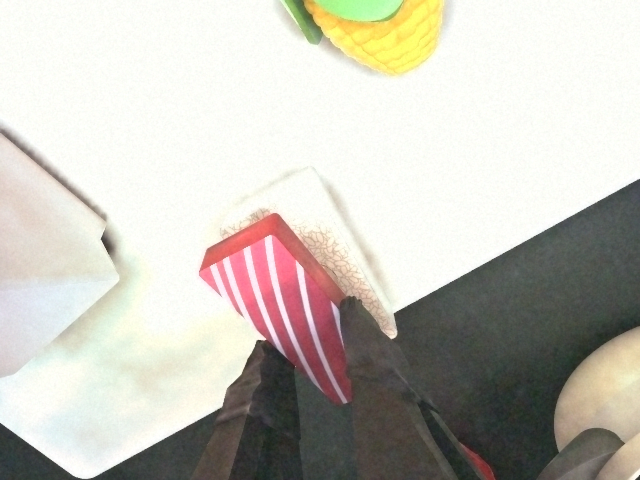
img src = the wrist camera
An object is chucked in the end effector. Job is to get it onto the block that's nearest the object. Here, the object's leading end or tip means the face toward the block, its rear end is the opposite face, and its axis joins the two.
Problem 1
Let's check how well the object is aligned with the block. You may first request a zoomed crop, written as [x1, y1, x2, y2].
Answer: [170, 110, 500, 440]
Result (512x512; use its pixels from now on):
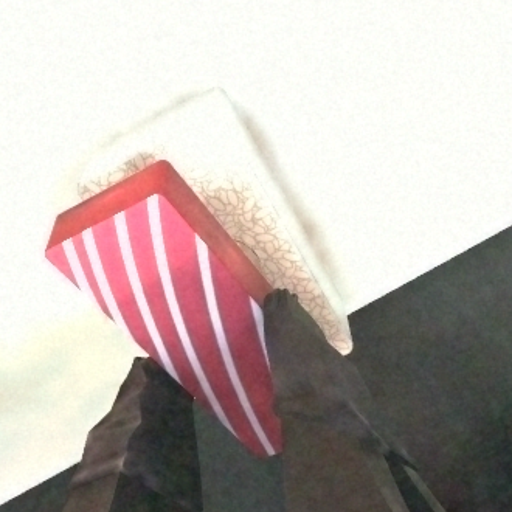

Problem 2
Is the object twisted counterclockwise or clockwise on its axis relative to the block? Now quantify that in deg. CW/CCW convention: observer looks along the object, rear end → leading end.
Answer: counterclockwise, 2.9°

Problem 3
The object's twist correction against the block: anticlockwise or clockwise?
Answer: The twist correction is clockwise.

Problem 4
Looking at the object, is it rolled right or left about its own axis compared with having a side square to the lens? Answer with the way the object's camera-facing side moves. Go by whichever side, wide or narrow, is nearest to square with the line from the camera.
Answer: left

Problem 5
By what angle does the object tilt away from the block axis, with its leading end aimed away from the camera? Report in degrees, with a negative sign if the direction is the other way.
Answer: -11.9
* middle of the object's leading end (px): [219, 309]
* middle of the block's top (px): [222, 274]
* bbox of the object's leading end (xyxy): [52, 155, 355, 420]
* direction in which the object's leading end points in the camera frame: [0.01, -0.61, 0.79]
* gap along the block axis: 14 mm
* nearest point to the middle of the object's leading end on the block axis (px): [219, 308]
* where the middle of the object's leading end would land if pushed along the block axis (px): [222, 274]
